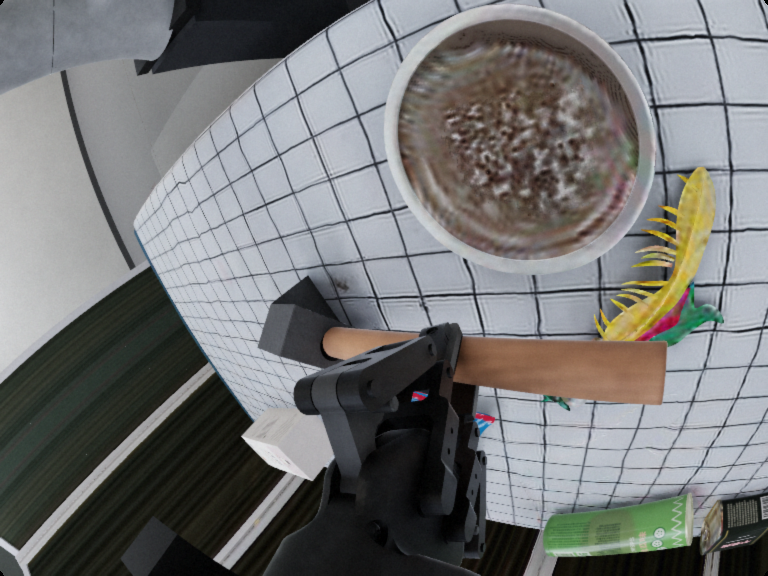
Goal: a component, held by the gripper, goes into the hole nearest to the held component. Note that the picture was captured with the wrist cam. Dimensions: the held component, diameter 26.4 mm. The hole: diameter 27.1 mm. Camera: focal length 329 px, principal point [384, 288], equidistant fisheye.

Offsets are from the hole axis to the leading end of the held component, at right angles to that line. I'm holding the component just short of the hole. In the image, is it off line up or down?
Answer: up
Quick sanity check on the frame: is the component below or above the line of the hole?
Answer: Above
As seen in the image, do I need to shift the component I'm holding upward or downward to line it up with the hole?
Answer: downward
